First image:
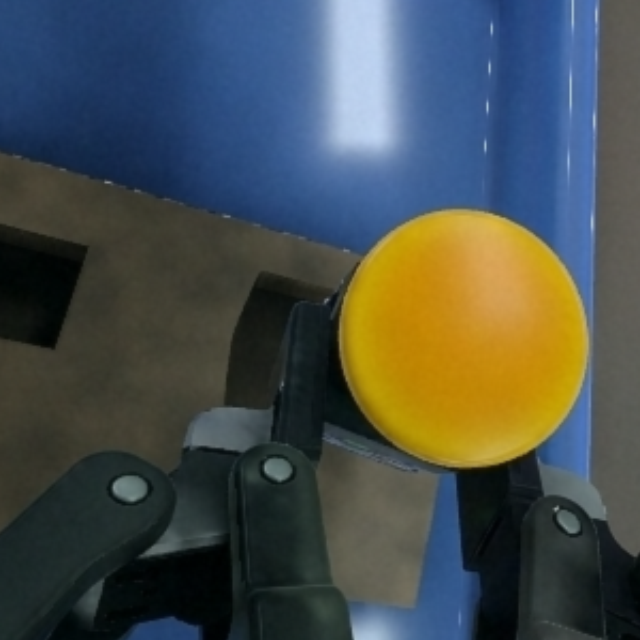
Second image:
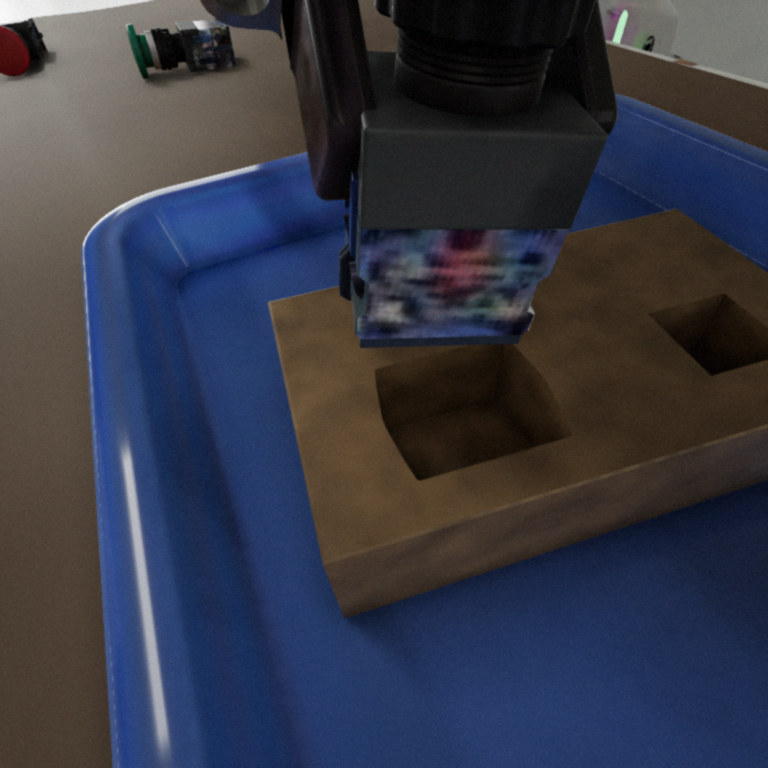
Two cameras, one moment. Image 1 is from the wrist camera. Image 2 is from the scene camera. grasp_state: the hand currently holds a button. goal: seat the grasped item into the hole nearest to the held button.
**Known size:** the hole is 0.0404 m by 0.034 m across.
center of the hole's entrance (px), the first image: (313, 353)
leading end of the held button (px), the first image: (365, 387)
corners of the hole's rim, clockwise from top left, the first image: (251, 267), (402, 307), (373, 438), (213, 405)
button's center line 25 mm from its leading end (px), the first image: (391, 374)
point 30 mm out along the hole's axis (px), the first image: (348, 346)
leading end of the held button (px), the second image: (428, 297)
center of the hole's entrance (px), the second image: (466, 400)
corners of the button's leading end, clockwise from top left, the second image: (338, 257), (493, 256), (530, 343), (347, 349)
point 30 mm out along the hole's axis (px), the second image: (475, 298)
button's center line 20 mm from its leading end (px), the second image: (444, 206)
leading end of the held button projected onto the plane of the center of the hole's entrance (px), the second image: (428, 385)
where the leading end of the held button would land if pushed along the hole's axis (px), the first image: (332, 389)
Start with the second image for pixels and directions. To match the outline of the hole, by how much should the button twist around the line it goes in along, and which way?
Anticlockwise, 10°.
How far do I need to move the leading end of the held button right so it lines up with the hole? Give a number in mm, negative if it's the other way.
9.2
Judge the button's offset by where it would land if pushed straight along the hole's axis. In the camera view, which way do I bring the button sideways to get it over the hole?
To the right
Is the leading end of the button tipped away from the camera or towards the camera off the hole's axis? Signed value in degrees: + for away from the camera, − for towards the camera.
0
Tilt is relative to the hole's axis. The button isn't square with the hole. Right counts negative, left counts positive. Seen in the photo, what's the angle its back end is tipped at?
-8°
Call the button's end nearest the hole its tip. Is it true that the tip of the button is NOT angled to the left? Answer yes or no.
no
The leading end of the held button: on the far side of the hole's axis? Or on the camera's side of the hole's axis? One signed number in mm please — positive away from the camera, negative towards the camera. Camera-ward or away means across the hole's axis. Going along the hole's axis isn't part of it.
4.2
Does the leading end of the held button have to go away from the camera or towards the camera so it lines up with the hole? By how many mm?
4.2 mm towards
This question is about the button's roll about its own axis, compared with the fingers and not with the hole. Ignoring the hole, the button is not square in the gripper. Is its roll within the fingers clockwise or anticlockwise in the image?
Clockwise
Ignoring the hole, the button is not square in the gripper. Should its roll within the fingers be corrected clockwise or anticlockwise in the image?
Anticlockwise
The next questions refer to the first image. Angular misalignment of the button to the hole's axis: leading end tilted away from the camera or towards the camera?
away
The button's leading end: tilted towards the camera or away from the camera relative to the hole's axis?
away
